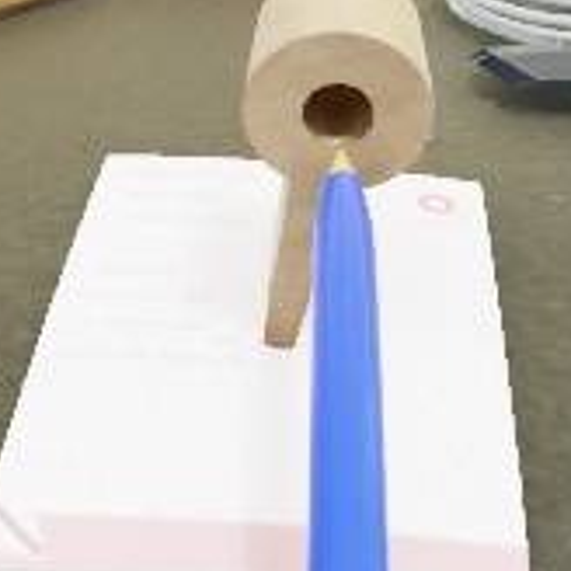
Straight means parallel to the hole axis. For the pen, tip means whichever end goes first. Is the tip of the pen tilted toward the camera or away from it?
toward
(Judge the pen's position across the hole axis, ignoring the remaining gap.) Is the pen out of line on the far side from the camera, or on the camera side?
On the far side from the camera, 6.7 mm.
